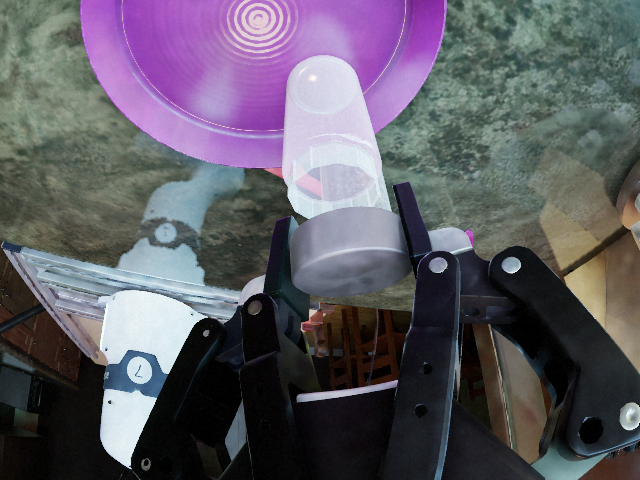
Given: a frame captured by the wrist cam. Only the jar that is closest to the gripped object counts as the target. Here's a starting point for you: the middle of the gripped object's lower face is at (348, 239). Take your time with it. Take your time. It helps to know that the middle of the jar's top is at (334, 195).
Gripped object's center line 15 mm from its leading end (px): (354, 277)
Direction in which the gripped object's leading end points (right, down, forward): [-0.10, -0.88, 0.47]
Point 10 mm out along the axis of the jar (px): (336, 215)
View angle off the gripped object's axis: 62°
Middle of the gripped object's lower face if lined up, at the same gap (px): (339, 237)
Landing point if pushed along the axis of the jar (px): (343, 198)
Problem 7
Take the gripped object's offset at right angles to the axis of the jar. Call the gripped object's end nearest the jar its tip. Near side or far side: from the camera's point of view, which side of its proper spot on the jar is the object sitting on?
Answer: Far side
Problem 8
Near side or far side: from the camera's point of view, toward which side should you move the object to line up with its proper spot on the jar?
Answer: Near side
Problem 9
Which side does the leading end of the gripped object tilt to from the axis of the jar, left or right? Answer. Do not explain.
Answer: Left
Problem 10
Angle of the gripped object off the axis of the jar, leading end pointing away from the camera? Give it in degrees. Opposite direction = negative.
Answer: -6
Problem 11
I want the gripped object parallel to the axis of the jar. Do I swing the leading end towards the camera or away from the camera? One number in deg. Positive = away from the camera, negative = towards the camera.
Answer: 6
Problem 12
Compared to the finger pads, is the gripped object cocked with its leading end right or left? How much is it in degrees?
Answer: 0°
